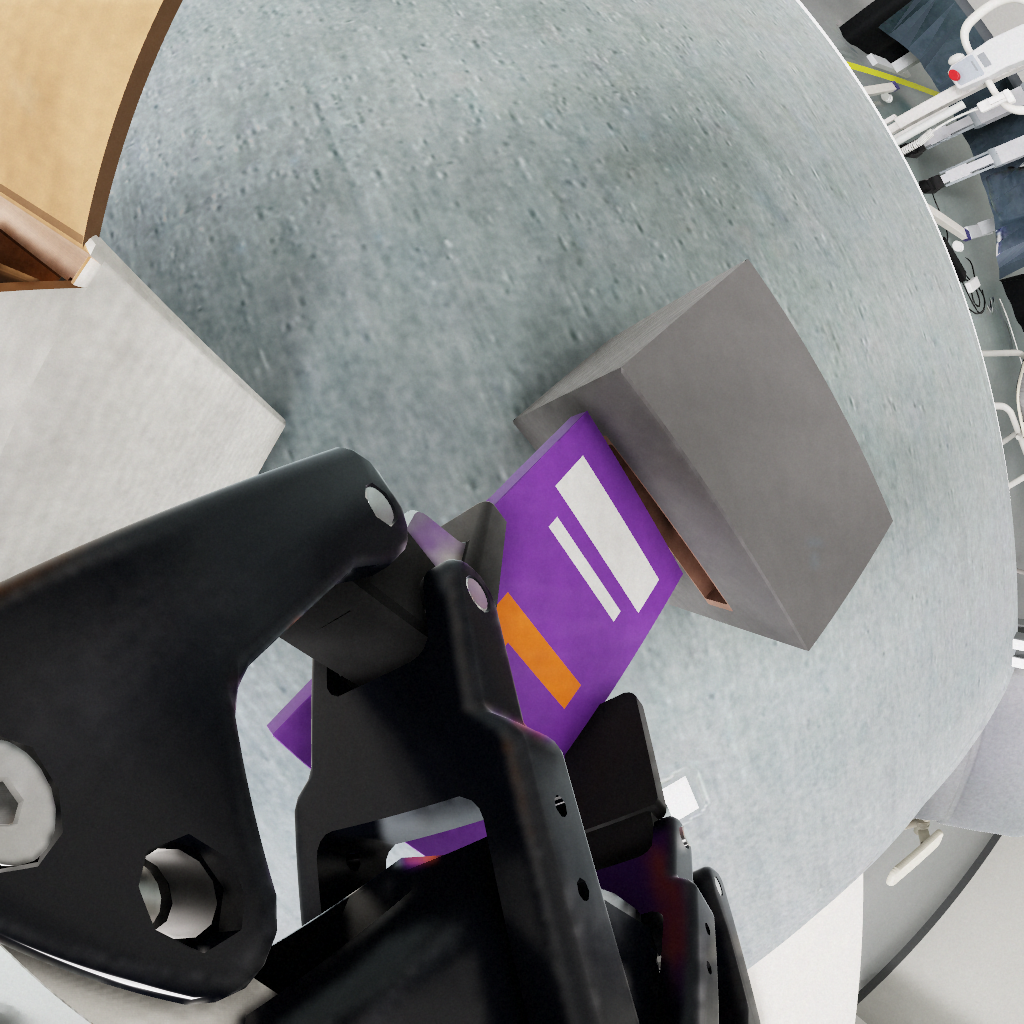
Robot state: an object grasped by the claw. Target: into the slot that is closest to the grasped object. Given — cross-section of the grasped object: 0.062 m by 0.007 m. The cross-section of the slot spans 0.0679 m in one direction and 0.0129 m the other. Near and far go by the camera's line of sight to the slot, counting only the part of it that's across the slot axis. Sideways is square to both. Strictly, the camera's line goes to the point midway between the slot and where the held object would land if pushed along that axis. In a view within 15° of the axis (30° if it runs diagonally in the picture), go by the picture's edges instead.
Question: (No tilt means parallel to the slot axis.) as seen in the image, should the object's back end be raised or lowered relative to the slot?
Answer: it should be raised.

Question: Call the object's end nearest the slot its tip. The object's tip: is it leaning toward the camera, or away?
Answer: away

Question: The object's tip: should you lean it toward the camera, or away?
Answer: toward

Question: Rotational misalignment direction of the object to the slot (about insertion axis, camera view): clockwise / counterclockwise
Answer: clockwise

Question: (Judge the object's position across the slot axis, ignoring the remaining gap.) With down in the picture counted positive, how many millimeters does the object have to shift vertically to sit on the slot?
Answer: 14 mm

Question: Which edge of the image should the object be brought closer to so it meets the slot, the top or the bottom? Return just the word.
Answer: bottom

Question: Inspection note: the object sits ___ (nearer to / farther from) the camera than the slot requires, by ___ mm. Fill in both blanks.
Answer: Nearer to, 9 mm
